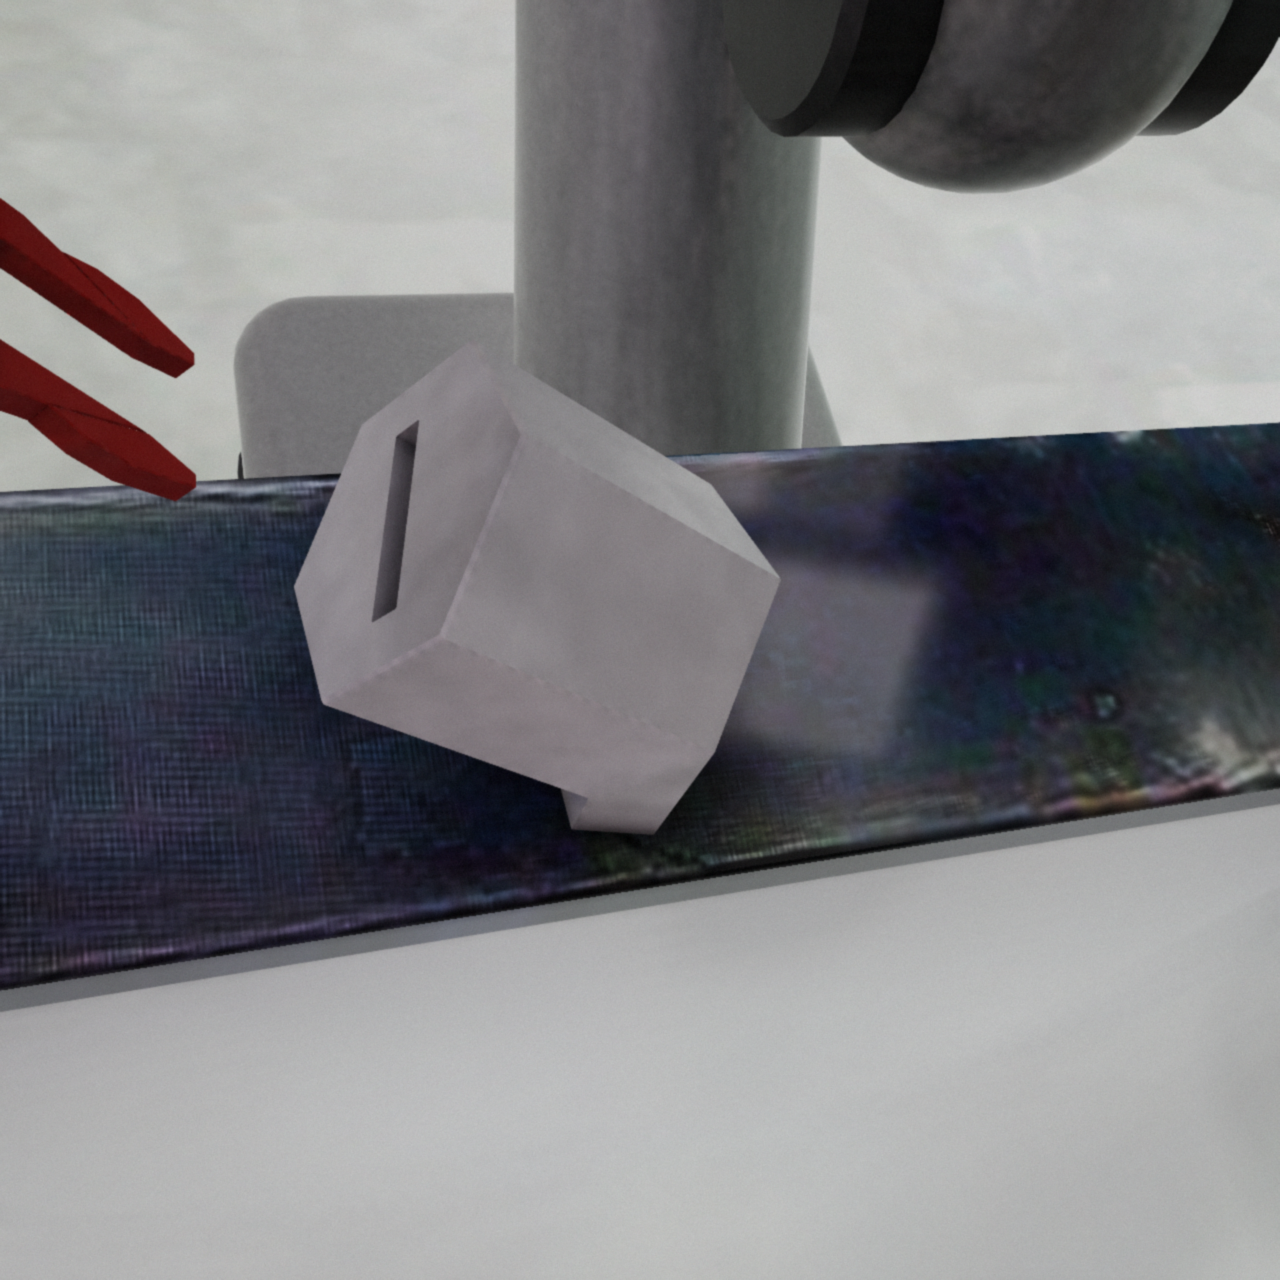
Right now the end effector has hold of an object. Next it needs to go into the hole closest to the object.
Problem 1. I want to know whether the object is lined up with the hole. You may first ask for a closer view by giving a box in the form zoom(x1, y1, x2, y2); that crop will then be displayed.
zoom(0, 190, 610, 800)
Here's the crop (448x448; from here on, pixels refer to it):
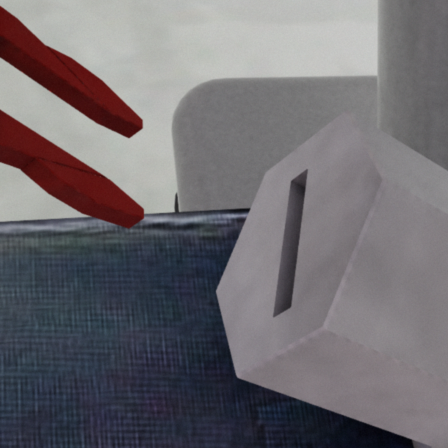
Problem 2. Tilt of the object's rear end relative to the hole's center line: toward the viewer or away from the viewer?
Toward
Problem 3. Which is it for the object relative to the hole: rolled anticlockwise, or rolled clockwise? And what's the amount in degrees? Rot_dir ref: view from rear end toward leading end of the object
15° anticlockwise
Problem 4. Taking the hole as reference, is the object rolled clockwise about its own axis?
No
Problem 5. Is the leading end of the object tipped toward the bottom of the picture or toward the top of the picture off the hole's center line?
Down
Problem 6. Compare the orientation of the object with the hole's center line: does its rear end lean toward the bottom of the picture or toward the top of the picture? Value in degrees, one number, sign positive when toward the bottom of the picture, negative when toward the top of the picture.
-8
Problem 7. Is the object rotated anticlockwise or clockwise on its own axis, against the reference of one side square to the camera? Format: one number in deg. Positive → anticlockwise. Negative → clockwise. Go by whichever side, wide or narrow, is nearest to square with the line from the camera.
-36
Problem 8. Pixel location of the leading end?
(136, 172)
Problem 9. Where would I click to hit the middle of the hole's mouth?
(290, 240)
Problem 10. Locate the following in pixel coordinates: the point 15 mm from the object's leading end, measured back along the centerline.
(60, 122)
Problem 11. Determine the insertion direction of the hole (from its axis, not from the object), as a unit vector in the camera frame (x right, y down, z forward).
[0.71, 0.34, 0.61]
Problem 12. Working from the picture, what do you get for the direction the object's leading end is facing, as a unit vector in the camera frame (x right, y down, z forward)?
[0.52, 0.40, 0.76]
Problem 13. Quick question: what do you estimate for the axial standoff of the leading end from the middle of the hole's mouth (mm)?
31.0
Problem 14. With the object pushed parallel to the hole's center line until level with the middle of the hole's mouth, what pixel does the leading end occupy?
(289, 245)
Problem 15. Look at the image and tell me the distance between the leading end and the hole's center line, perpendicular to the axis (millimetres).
0.9
